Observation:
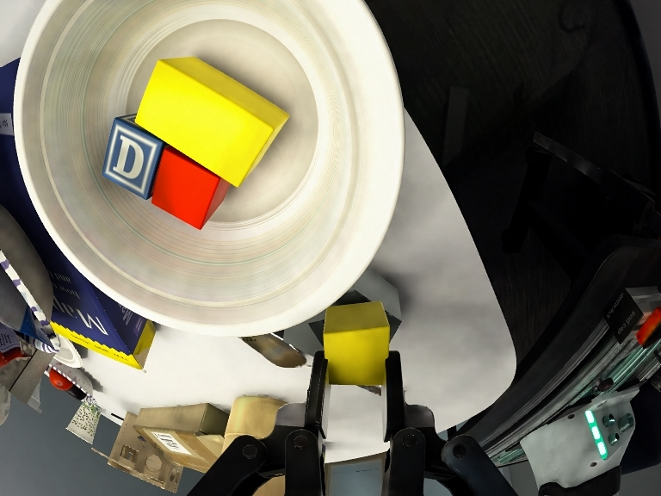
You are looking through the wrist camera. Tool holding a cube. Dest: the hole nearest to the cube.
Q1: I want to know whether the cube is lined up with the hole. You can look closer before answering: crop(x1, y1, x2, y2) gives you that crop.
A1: crop(250, 220, 430, 400)
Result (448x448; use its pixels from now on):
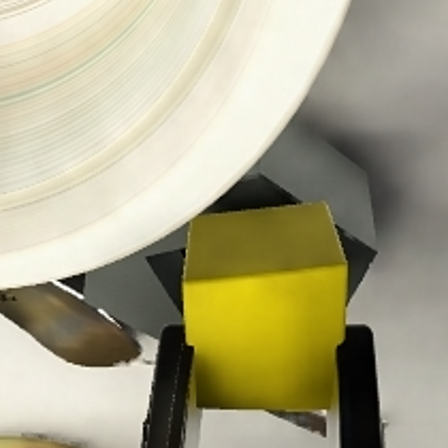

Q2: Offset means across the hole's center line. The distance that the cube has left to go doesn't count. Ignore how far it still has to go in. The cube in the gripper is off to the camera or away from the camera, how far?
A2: To the camera, 18.4 mm.

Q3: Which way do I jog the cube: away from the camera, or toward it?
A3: away

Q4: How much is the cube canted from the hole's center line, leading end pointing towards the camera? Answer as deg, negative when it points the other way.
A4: -25

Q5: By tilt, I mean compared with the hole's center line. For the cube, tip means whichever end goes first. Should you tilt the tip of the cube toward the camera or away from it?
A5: toward

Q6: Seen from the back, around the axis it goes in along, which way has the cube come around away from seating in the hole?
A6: Clockwise

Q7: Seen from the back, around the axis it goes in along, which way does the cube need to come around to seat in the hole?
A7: Counterclockwise

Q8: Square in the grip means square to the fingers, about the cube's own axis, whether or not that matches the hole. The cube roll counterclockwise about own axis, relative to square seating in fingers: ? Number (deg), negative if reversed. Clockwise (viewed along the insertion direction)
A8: 1

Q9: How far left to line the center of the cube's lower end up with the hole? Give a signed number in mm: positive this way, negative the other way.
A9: 8.2

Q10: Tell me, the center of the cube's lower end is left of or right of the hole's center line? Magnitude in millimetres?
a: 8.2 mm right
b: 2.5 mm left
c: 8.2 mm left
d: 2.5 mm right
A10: a
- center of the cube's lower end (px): (259, 271)
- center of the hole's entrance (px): (222, 283)
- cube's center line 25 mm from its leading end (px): (265, 335)
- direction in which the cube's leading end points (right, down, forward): [0.04, -0.20, 0.98]
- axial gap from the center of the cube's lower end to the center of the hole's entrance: 10.5 mm
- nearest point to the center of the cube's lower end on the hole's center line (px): (219, 319)
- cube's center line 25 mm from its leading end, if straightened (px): (257, 375)
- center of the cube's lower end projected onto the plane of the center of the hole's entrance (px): (260, 234)
